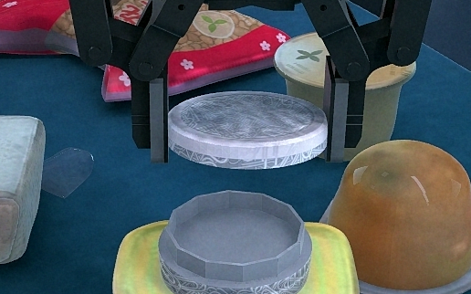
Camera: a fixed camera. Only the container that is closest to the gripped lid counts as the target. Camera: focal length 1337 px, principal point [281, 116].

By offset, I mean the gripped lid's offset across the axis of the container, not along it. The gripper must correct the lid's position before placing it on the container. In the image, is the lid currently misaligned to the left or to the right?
To the right

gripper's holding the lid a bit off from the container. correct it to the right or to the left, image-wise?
to the left

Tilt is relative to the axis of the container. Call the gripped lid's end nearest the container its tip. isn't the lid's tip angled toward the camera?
yes
